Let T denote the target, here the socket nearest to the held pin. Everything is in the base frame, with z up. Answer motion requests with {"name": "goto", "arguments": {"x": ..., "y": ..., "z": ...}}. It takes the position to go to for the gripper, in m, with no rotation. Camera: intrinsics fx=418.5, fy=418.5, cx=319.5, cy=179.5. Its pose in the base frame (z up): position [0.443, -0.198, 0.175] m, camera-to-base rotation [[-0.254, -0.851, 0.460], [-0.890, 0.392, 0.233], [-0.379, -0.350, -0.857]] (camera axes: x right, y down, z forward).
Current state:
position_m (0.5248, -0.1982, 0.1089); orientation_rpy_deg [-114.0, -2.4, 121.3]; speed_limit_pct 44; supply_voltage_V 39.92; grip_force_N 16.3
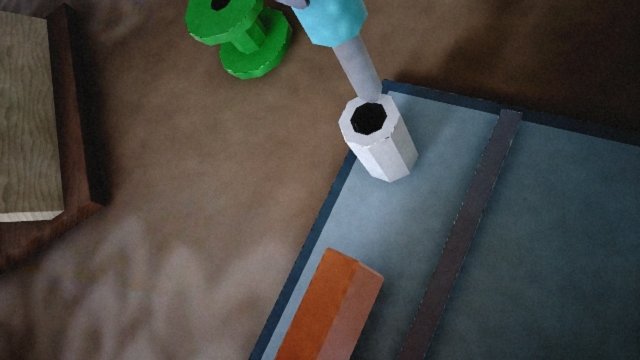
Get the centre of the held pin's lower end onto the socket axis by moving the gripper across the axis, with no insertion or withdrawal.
{"name": "goto", "arguments": {"x": 0.5192, "y": -0.1936, "z": 0.1089}}
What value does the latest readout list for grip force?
16.3 N
